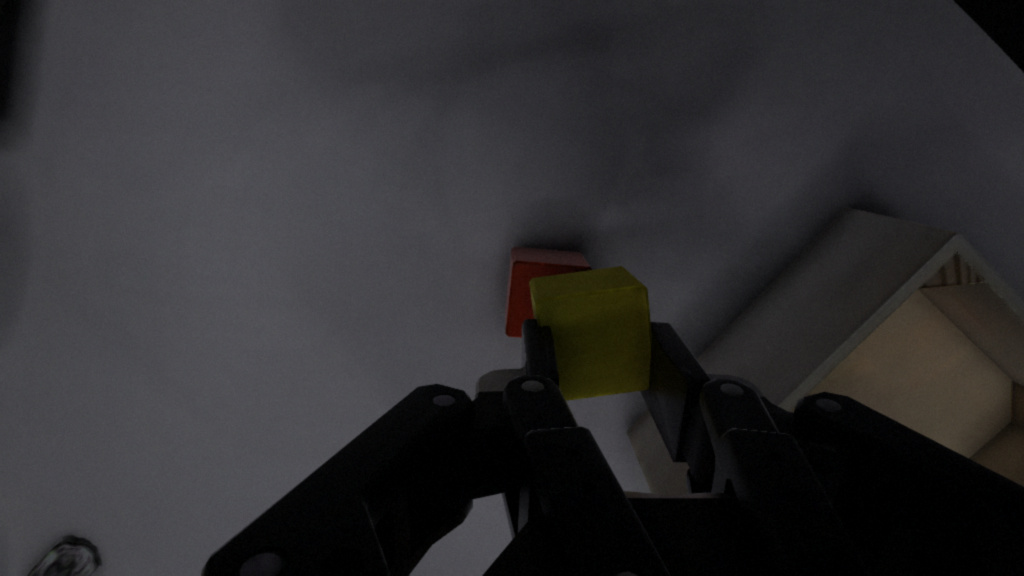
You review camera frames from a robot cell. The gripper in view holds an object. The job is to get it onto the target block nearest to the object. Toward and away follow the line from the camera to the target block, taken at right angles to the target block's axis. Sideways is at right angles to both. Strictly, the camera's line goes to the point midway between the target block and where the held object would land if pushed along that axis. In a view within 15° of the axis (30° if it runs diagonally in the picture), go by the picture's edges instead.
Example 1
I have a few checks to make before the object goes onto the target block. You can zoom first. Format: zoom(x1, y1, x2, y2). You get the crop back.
zoom(480, 180, 690, 390)
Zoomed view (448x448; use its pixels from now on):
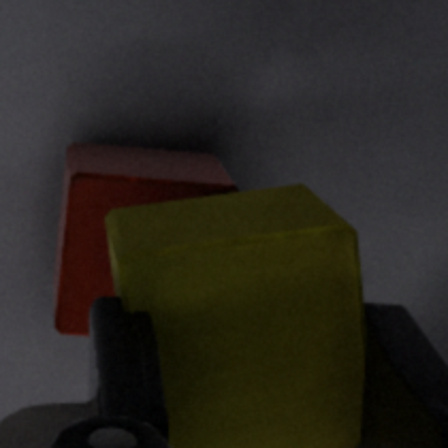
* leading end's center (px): (217, 293)
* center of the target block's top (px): (146, 262)
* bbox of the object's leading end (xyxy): [103, 181, 327, 401]
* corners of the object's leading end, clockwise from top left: (103, 208), (310, 181), (327, 375), (128, 401)
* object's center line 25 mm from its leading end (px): (245, 346)
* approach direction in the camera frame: [-0.02, -0.25, 0.97]
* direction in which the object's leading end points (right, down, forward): [-0.03, -0.23, 0.97]
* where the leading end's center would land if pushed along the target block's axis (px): (193, 238)
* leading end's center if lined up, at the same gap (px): (163, 320)
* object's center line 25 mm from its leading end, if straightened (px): (243, 352)
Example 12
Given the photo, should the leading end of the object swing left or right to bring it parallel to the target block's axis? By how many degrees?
right, 1 deg
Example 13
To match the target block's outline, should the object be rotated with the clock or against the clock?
with
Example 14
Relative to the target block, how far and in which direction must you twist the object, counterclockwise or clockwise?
Twist it 13° clockwise.
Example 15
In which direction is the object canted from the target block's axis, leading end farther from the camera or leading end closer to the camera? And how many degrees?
farther, 1 deg
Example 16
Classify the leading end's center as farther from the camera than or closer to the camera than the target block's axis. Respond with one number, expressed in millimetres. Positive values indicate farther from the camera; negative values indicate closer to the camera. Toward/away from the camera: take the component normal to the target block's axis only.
-1.1
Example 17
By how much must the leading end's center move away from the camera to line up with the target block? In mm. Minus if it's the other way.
1.1
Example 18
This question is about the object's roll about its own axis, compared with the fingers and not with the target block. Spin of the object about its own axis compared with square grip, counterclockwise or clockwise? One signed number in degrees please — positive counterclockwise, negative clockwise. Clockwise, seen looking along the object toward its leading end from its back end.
9
